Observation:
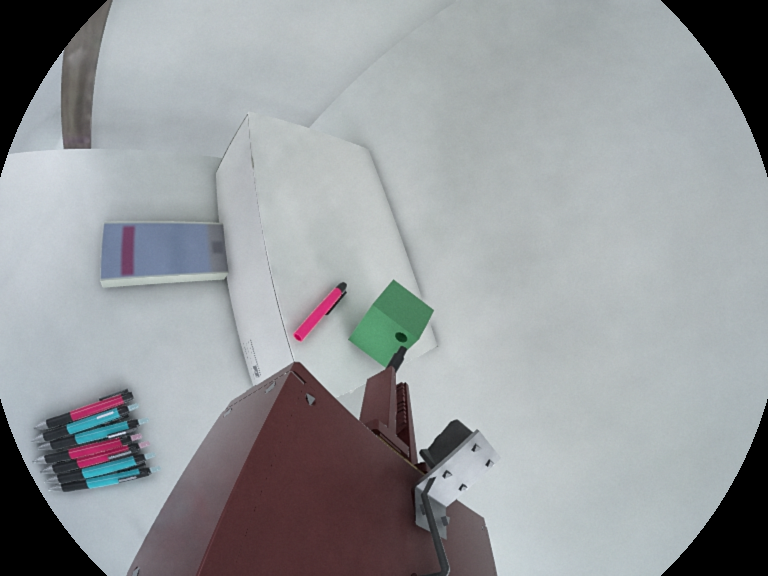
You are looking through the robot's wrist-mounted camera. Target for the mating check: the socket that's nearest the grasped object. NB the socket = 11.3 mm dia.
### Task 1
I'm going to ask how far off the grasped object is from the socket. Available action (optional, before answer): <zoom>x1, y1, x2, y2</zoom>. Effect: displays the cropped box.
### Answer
<zoom>350, 290, 450, 390</zoom>
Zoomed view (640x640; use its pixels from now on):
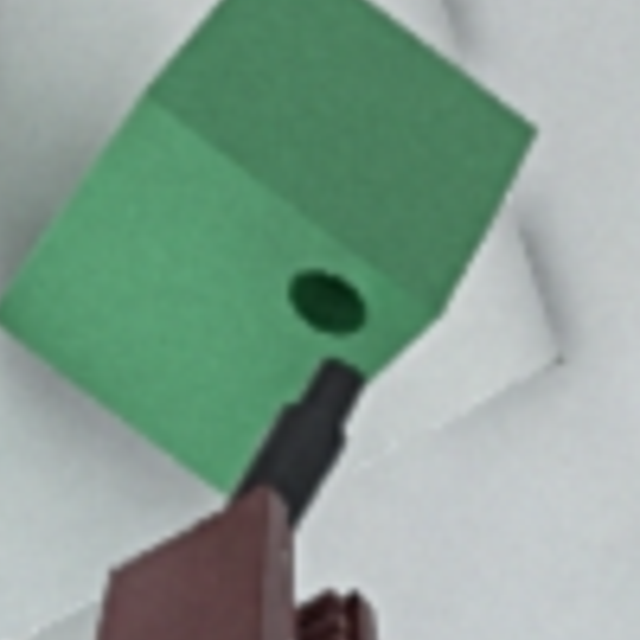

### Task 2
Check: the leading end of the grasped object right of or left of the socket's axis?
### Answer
right

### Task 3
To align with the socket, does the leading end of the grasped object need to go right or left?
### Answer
left

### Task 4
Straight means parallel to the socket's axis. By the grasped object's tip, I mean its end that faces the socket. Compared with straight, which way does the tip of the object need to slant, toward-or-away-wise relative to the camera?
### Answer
Away from the camera

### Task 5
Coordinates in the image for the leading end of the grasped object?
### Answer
(342, 375)

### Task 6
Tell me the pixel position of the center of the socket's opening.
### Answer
(327, 303)

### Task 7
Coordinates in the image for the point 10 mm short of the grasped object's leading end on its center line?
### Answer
(309, 434)

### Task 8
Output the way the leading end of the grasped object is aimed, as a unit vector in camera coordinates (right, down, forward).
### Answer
[0.46, -0.60, 0.66]

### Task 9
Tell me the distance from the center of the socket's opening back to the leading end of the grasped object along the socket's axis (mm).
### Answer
9.2

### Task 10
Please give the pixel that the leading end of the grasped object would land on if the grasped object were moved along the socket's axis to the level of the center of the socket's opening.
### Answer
(369, 329)

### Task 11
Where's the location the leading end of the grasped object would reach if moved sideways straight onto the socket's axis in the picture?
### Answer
(299, 349)

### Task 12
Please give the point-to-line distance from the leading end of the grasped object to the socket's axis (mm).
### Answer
6.5
